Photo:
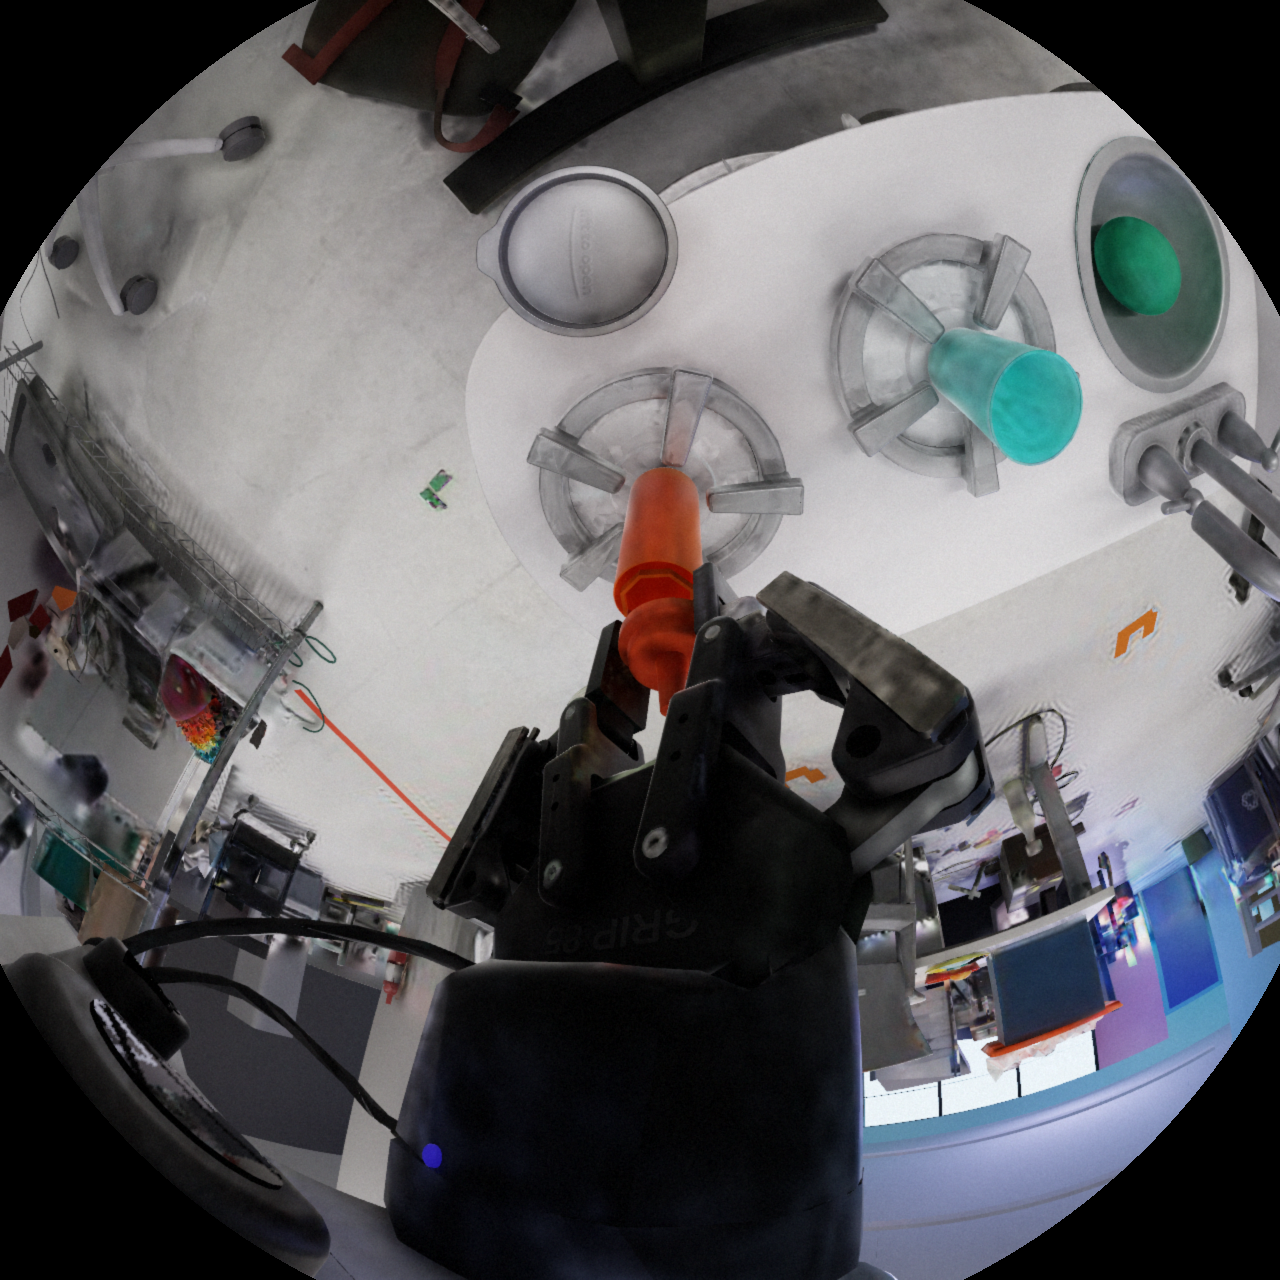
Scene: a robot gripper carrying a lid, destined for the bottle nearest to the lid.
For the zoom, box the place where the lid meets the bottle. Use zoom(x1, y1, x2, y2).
zoom(540, 490, 830, 780)
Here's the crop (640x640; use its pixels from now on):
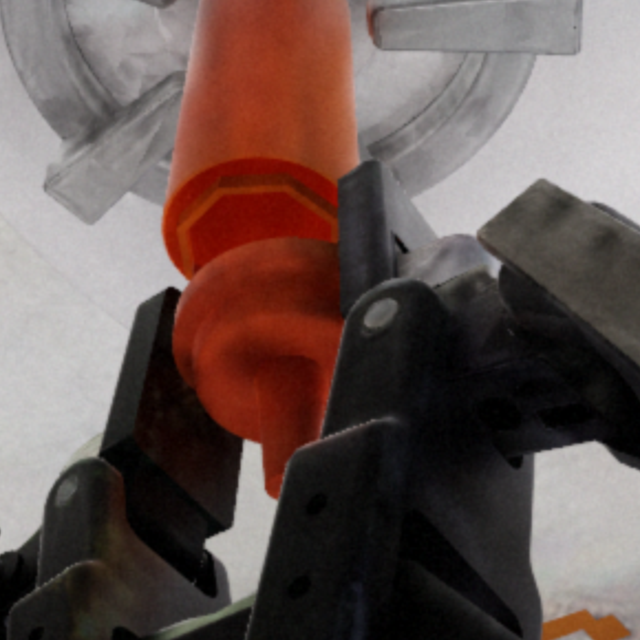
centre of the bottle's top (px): (260, 250)
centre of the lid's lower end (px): (292, 328)
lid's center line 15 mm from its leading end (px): (291, 398)
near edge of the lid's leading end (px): (296, 232)
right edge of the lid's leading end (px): (409, 332)
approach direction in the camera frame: [0.06, -0.69, 0.72]
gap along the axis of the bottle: 27.0 mm
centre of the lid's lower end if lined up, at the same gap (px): (254, 362)
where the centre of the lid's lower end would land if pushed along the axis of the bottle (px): (293, 217)
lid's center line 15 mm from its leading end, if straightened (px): (291, 402)
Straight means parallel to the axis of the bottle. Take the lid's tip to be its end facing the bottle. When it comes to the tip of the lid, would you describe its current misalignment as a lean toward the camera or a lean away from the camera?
Away
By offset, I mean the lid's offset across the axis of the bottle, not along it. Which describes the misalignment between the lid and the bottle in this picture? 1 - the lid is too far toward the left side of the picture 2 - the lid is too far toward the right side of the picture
2
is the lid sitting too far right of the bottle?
yes
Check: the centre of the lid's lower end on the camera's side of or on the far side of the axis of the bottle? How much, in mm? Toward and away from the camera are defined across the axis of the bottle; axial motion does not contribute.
7.5 mm to the camera's side
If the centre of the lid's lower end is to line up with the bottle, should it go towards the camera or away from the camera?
away
